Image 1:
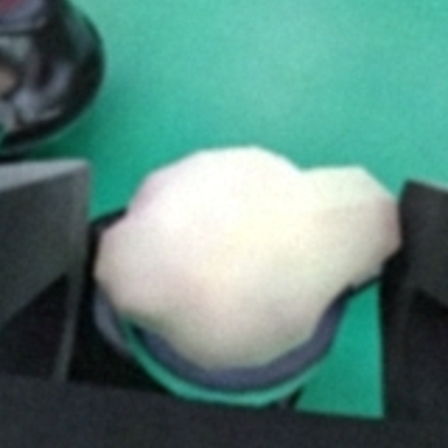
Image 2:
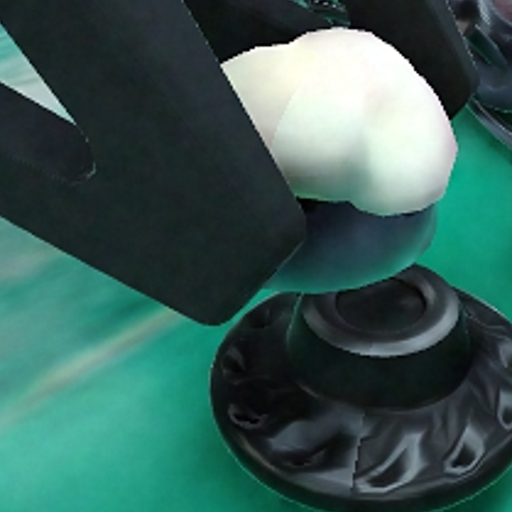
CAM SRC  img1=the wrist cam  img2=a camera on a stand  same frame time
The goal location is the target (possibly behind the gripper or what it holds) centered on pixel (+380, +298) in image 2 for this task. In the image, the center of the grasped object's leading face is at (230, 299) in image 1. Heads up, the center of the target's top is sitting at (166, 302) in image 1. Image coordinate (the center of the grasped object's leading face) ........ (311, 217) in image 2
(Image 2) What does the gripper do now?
Move the grasped object 7.5 mm right and 4.1 mm to the far side. Then guide it straight on.
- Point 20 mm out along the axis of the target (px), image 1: (172, 229)
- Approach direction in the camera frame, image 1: [-0.12, 0.43, 0.90]
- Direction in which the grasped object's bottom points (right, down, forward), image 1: [-0.11, 0.41, 0.90]
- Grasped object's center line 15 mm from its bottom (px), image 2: (306, 75)
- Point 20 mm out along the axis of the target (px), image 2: (387, 139)
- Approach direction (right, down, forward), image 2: [0.06, 0.88, 0.47]
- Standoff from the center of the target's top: 13.4 mm
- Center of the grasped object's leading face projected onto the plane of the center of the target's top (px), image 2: (312, 320)
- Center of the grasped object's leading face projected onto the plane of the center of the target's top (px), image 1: (221, 341)
